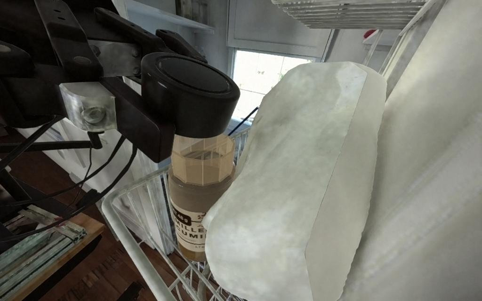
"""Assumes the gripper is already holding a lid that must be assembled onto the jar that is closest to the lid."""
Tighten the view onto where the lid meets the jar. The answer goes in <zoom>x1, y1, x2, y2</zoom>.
<zoom>100, 60, 280, 240</zoom>
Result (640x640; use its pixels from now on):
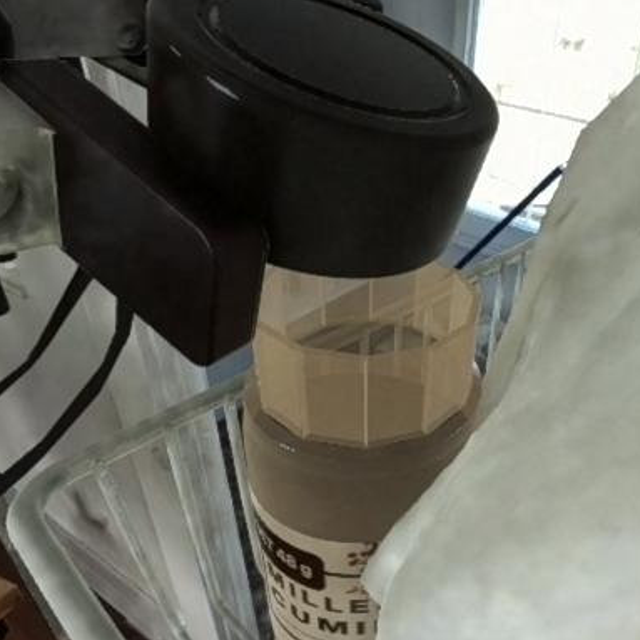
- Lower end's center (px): (318, 182)
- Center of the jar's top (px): (367, 292)
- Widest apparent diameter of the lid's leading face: 316 px
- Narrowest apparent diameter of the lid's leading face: 158 px
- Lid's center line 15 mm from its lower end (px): (338, 88)
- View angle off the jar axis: 60°
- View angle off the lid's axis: 59°
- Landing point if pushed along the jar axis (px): (323, 282)
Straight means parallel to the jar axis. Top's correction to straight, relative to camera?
12° away from the camera.
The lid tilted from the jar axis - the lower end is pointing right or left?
Left
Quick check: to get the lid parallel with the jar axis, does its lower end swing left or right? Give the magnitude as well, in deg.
13° right
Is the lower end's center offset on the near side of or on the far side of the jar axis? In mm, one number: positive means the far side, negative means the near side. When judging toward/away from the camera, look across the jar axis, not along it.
3.5
